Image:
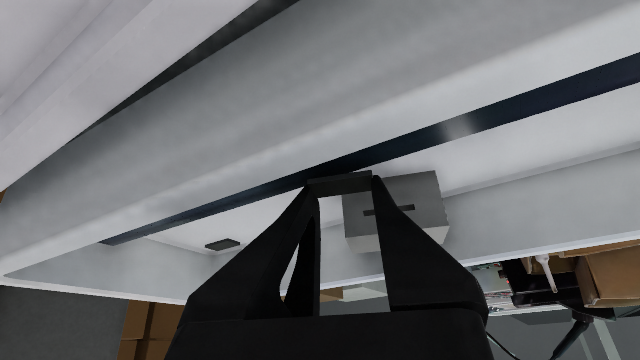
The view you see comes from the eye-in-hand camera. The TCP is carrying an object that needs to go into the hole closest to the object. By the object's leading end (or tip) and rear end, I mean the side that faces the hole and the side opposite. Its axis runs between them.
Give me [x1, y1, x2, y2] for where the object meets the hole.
[260, 120, 450, 310]
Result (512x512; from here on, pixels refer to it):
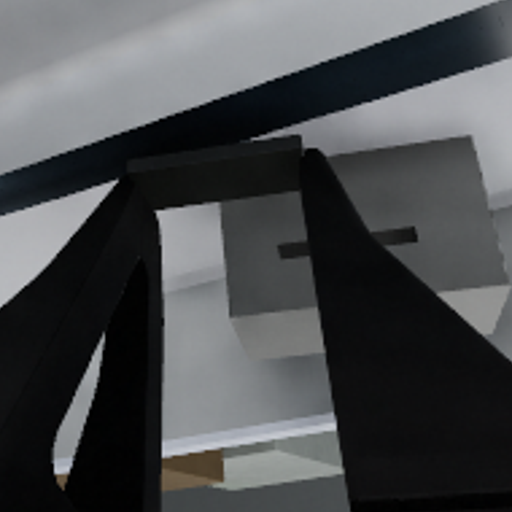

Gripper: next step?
Shift the object 19.8 mm right and 2.8 mm to the far side. Then guide it straight in.

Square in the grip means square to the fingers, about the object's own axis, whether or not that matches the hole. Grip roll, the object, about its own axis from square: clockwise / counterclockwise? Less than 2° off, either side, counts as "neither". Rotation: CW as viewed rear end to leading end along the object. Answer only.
neither
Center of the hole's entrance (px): [346, 243]
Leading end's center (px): [228, 194]
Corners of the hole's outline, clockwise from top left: [276, 244], [415, 226], [418, 242], [278, 260]
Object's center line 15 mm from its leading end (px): [212, 154]
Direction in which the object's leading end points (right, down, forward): [0.23, 0.46, 0.86]
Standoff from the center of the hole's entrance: 38.7 mm
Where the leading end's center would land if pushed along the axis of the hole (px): [254, 272]
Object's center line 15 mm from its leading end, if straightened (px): [214, 153]
